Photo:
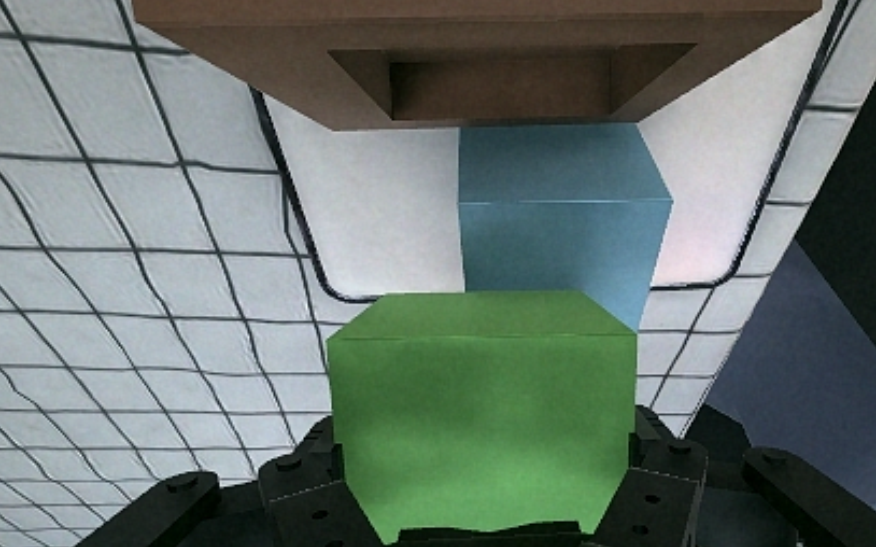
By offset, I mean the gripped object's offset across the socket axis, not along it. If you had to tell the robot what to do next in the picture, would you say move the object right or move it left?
I'd say move it right.
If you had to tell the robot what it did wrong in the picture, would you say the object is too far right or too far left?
I'd say it's too far left.
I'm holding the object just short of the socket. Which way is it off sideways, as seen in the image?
Left.
